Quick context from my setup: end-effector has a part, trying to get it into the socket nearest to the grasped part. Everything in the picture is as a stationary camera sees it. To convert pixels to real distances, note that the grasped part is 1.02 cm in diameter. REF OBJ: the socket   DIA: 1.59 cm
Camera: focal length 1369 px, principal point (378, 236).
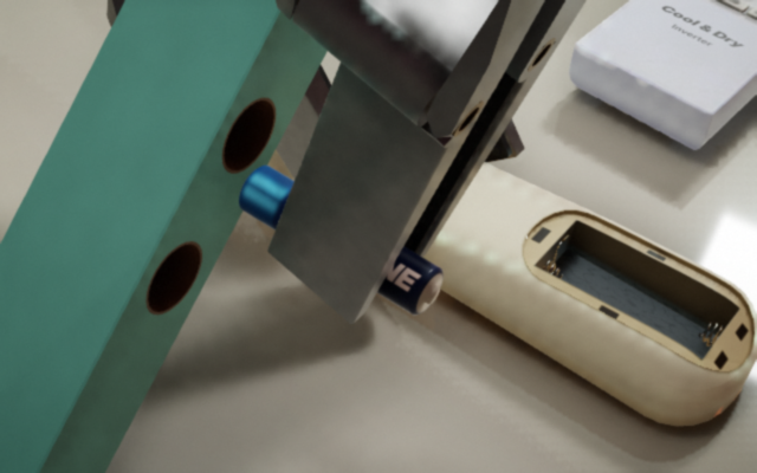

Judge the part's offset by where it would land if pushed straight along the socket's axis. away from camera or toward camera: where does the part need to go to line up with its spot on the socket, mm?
away from camera, 4 mm

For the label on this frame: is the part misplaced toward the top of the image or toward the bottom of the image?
Bottom
